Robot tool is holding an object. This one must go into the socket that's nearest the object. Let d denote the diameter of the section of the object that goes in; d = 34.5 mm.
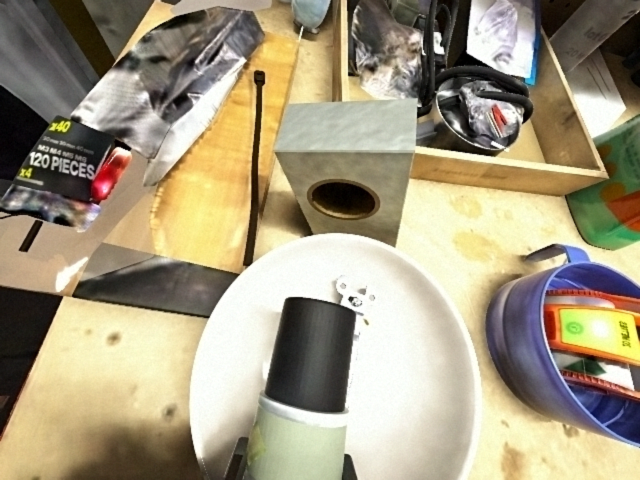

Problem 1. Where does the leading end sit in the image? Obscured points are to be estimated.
x=320, y=303
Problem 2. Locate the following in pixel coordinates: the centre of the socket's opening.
x=342, y=202
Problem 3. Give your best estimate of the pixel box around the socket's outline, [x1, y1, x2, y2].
[311, 182, 375, 217]
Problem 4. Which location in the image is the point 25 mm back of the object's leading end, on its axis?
x=310, y=362
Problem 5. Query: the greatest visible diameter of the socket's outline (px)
64 px
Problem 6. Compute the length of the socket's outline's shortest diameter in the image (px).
35 px
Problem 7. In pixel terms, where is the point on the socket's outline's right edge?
x=375, y=207
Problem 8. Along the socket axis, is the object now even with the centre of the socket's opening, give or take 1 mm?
no
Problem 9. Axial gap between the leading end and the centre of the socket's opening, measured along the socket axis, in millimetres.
56.5 mm
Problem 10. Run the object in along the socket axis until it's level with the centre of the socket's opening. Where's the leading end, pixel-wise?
x=338, y=201
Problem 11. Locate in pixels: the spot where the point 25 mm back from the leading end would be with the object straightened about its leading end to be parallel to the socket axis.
x=310, y=362
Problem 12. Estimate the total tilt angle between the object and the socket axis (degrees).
2°
